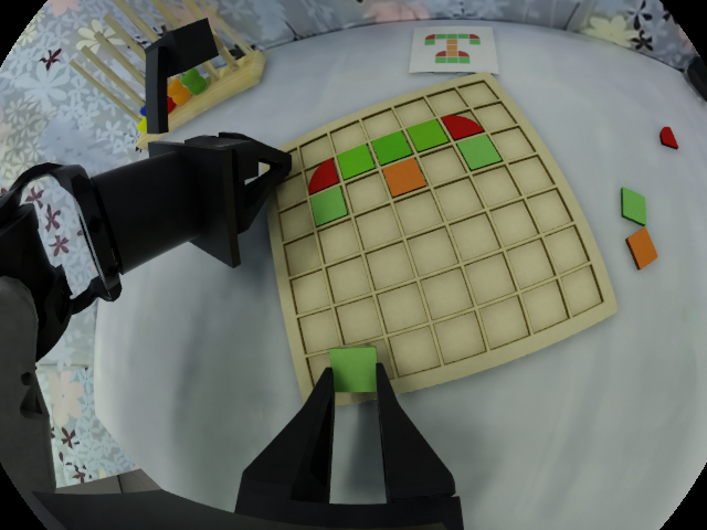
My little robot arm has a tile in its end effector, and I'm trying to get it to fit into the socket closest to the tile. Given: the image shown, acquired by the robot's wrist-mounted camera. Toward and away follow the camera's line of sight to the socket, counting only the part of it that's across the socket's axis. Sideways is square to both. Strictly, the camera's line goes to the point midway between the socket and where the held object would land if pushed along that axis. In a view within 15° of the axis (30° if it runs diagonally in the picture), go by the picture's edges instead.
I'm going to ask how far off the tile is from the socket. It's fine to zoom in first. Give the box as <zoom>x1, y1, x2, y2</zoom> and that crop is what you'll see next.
<zoom>290, 290, 410, 410</zoom>
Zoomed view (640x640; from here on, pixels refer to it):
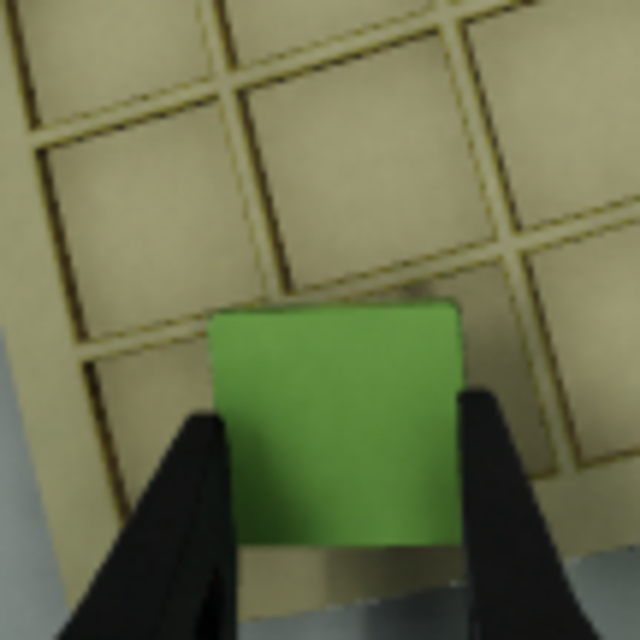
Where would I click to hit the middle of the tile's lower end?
(345, 420)
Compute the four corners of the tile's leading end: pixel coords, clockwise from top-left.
(214, 305), (461, 295), (476, 531), (233, 536)
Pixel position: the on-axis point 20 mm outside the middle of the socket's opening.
(370, 416)
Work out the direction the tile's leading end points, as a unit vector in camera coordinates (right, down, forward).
[0.14, 0.10, 0.99]
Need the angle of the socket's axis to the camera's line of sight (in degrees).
17 degrees
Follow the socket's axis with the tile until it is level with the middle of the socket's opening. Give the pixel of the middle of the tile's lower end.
(415, 389)
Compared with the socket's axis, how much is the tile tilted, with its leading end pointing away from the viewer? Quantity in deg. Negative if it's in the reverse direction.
6
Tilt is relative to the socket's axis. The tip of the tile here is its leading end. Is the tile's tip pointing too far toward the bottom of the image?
No
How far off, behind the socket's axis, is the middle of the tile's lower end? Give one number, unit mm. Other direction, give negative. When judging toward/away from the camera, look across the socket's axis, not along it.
0
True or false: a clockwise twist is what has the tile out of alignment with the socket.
True
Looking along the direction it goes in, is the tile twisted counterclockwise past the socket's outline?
No.
